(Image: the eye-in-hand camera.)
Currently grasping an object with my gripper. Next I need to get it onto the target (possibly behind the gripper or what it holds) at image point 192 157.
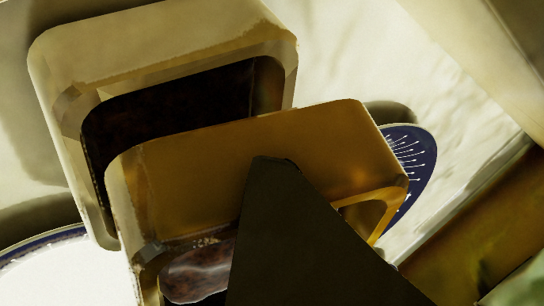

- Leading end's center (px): [231, 190]
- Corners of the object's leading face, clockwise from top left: [104, 146], [361, 89], [309, 217], [131, 268]
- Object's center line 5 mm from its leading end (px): [235, 200]
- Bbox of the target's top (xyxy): [46, 27, 305, 261]
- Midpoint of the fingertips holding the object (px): [293, 183]
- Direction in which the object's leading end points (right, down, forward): [-0.34, -0.82, 0.46]
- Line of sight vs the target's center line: 50°
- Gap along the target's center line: 16.2 mm
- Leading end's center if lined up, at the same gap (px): [209, 186]
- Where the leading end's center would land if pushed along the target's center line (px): [213, 162]
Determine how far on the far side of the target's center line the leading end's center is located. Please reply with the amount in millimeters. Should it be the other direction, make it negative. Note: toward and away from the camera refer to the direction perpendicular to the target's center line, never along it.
9.9
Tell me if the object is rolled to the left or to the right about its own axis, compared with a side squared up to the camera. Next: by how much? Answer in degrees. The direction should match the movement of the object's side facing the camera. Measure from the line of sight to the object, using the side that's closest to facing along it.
Right, 16°
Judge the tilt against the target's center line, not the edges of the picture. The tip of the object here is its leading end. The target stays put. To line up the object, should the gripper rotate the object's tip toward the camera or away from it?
Rotate the tip 5° away from the camera.
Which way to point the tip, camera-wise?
Away from the camera.
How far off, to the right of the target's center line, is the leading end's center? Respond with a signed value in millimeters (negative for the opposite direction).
6.1
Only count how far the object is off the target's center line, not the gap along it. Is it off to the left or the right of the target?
right
